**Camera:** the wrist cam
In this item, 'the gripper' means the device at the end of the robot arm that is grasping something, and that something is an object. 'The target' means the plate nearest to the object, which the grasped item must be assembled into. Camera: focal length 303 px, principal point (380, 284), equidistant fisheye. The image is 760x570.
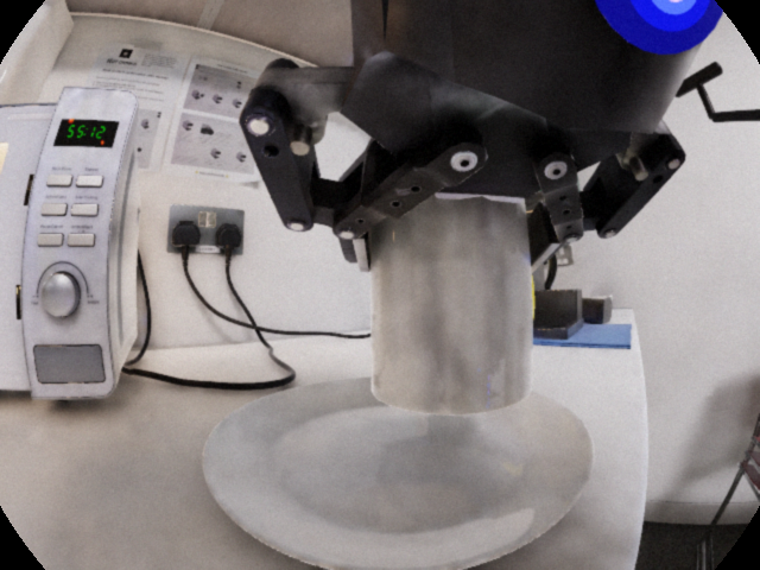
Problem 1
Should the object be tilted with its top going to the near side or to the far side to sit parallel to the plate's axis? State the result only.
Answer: near side
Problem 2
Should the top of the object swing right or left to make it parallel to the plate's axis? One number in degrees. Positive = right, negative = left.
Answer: 0
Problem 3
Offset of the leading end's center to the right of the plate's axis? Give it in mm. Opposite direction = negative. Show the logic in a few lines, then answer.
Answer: Leading end at (451, 388), plate at (398, 423)
Gap along the axis ≈ 16.2 mm
Pushed straight in, it lands at (450, 416)
Its miss has a component of 52.6 px right
Scale that way ≈ 1.95 px/mm
Offset = 52.6 / 1.95 = 27.0 mm
Answer: 27.0
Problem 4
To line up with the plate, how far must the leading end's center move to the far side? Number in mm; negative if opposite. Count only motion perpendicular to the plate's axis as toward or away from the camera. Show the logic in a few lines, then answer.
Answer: Leading end at (451, 388), plate at (398, 423)
Gap along the axis ≈ 16.2 mm
Pushed straight in, it lands at (450, 416)
Its miss has a component of 6.7 px to the far side
Scale that way ≈ 0.77 px/mm
Offset = 6.7 / 0.77 = 8.7 mm
Answer: -8.7
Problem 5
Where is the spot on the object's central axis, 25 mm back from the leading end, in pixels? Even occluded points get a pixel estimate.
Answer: (452, 340)
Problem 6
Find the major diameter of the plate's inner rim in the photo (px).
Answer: 379
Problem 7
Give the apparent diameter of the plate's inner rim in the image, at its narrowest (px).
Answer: 190
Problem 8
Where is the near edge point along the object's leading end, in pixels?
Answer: (460, 416)
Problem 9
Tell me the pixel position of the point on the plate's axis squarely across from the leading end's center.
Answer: (397, 394)
